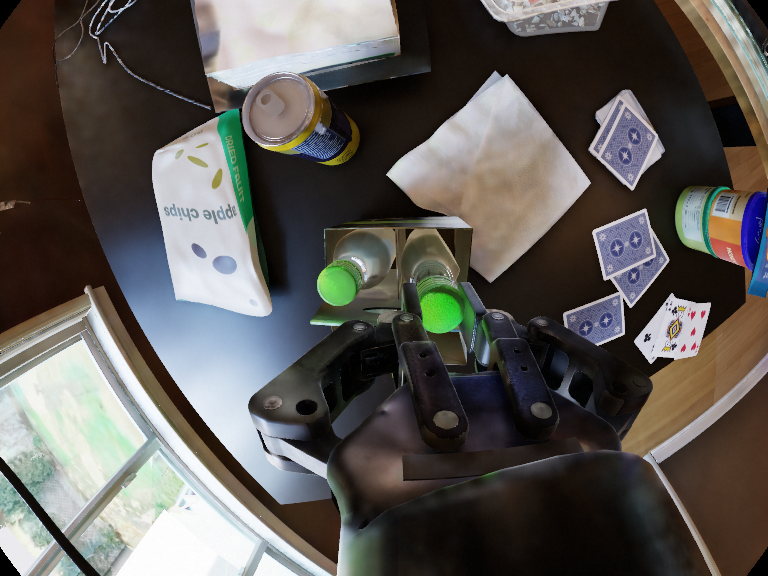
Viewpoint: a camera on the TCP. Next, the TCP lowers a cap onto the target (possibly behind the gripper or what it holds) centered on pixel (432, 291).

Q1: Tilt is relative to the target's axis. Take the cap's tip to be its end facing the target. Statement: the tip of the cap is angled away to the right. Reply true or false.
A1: false
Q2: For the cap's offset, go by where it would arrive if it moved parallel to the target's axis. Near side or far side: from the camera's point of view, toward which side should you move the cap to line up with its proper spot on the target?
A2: Far side
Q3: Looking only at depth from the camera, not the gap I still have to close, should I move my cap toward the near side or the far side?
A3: Toward the far side.
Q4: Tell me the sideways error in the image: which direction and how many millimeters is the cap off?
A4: Right, 2 mm
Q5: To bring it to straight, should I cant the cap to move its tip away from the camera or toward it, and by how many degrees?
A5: Tip away from the camera, 3°
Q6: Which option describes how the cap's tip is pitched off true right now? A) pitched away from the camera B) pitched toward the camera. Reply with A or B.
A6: B
